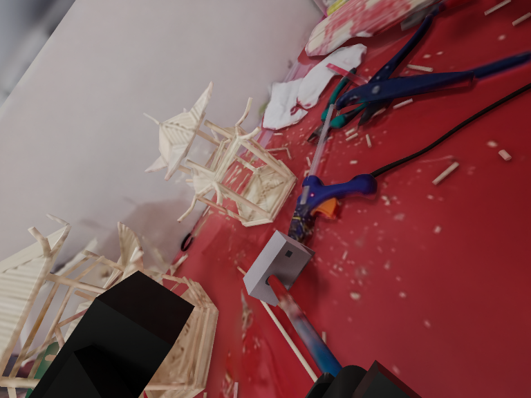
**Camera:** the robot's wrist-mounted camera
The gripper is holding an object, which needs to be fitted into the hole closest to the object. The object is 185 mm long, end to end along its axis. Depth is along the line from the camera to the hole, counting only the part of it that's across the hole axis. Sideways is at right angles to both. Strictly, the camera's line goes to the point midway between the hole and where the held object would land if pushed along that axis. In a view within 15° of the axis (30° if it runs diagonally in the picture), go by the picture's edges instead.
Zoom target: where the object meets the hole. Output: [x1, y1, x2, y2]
[230, 240, 330, 340]
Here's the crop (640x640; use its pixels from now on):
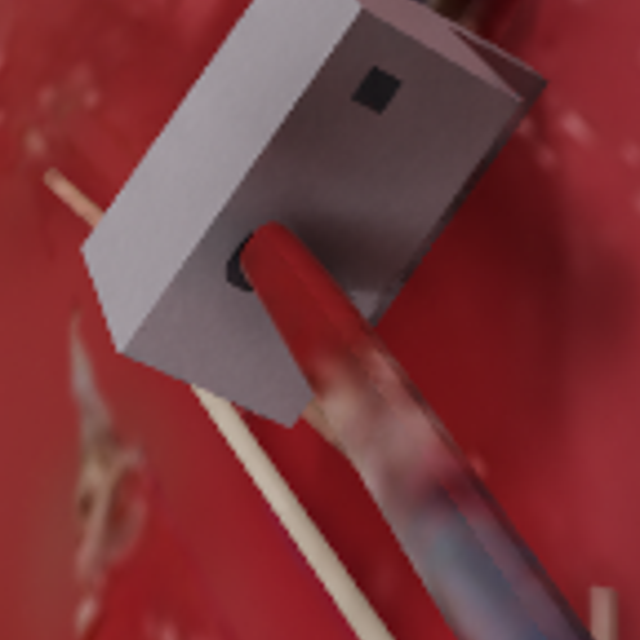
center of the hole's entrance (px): (257, 260)
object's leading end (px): (266, 248)
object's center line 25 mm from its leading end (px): (334, 346)
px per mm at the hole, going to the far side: 5.0
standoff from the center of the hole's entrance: 4.2 mm
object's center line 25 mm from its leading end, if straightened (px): (319, 344)
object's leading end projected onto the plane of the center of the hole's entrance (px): (258, 234)
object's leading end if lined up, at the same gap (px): (265, 274)
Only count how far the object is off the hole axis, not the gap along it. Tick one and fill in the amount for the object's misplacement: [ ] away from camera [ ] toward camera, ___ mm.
Toward camera, 4.3 mm
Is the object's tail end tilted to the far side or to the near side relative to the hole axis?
far side
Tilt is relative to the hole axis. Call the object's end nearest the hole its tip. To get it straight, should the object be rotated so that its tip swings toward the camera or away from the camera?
Away from the camera
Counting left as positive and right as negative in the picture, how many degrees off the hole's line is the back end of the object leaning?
-4°
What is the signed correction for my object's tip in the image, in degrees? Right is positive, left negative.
4°
